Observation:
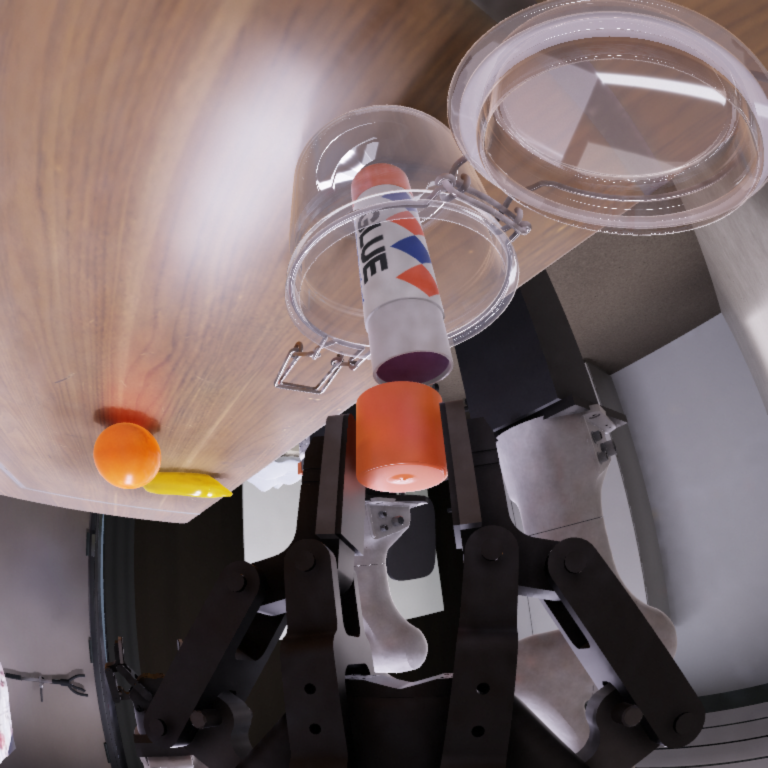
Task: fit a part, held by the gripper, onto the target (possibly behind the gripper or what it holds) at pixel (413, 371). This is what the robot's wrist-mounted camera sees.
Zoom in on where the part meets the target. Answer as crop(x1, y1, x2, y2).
crop(330, 320, 550, 540)
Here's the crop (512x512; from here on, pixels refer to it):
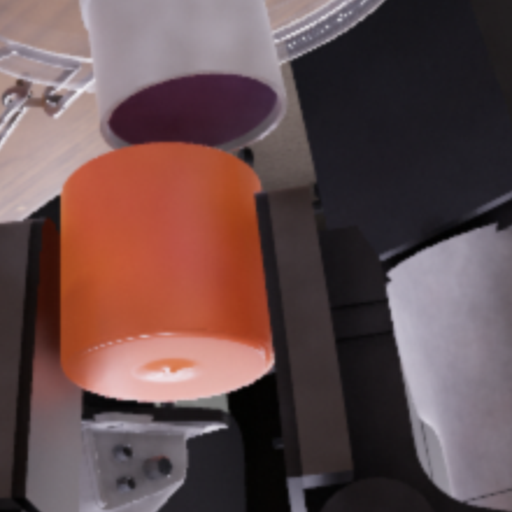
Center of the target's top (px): (194, 120)
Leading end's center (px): (160, 197)
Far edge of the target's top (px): (198, 161)
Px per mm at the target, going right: 7.6
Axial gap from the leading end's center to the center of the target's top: 7.1 mm
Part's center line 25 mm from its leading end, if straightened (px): (185, 377)
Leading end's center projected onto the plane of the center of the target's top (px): (154, 151)

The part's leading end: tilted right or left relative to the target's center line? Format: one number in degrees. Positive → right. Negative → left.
4

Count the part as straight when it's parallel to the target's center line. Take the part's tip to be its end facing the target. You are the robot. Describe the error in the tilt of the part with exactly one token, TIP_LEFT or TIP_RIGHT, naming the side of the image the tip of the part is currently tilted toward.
TIP_RIGHT

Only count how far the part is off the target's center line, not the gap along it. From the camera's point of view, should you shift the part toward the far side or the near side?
The near side

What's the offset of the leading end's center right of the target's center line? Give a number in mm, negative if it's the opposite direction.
-5.9

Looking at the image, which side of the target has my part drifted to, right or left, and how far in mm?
Left, 5.9 mm

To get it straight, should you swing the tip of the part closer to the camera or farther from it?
closer

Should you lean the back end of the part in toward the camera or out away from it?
away
